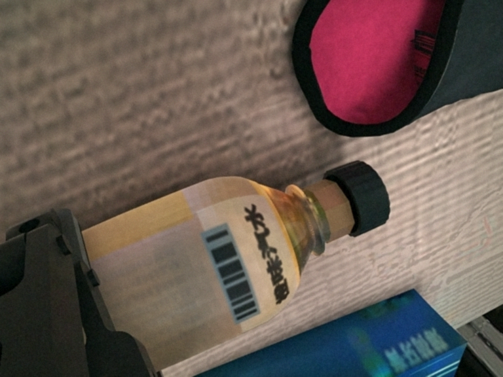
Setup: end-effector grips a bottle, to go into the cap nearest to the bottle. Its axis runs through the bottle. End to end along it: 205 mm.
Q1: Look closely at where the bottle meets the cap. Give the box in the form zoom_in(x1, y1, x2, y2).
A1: zoom_in(120, 100, 390, 370)
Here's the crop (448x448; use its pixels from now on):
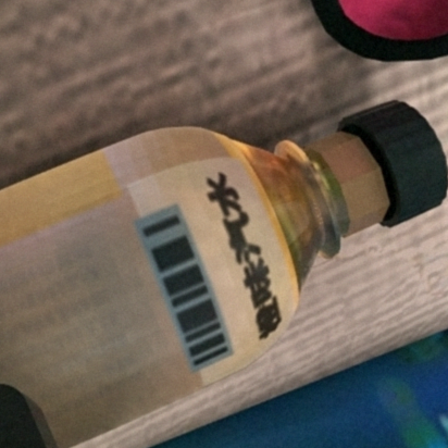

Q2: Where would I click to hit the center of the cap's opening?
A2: (366, 172)

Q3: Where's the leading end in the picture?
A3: (360, 175)

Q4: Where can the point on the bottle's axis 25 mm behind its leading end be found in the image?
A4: (278, 211)

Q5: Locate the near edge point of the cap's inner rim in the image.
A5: (386, 163)

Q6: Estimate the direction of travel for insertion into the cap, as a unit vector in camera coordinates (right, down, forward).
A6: [0.92, -0.35, 0.19]

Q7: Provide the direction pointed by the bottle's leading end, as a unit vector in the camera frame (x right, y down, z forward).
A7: [0.91, -0.36, 0.21]

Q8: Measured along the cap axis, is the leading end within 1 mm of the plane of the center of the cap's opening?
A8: yes

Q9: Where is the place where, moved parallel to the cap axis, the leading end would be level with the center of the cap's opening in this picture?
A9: (363, 174)

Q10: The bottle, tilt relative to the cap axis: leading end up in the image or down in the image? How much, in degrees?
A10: 1° up

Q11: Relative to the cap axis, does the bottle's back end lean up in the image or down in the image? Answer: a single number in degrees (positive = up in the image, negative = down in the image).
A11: -1

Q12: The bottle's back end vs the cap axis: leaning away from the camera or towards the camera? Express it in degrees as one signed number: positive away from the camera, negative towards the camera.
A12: -1
